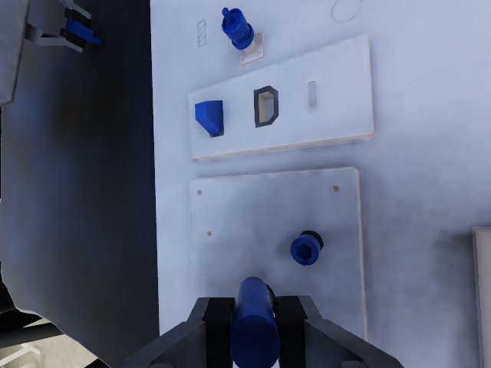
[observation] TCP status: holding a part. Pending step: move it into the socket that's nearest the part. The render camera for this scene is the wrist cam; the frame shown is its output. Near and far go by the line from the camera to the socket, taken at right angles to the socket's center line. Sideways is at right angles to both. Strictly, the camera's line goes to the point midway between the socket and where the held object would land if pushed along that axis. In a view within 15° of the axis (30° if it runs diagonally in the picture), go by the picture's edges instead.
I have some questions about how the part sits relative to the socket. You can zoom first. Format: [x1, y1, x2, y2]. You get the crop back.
[120, 168, 320, 368]
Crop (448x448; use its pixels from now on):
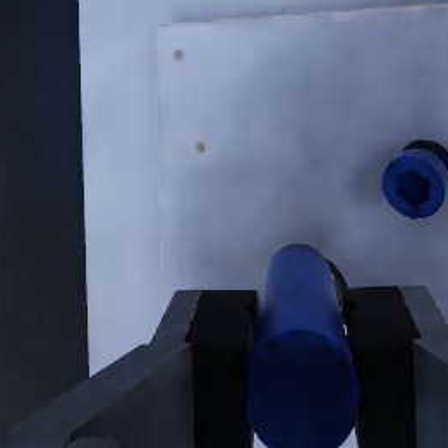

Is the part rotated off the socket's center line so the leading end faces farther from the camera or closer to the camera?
Farther

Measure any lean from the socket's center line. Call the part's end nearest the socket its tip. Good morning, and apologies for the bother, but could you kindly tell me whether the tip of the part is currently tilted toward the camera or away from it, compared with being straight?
Away

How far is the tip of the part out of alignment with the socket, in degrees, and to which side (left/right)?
12.8 degrees, left

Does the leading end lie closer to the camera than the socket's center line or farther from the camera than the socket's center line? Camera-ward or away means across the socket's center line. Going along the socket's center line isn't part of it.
Closer

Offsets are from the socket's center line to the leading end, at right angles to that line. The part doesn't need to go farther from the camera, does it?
Yes, it does.

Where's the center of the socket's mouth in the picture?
(313, 292)

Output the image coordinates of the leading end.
(298, 277)

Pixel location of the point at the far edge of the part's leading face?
(279, 306)

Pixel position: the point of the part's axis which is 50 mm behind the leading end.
(301, 395)

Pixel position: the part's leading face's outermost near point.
(317, 249)

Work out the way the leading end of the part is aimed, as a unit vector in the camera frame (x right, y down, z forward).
[0.03, 0.21, 0.98]

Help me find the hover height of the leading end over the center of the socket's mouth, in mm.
12.2 mm

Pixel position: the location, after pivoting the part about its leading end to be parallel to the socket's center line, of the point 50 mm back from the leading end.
(155, 440)

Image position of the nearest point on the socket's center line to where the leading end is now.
(293, 317)

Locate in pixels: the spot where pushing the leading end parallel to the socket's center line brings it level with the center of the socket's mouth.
(317, 256)
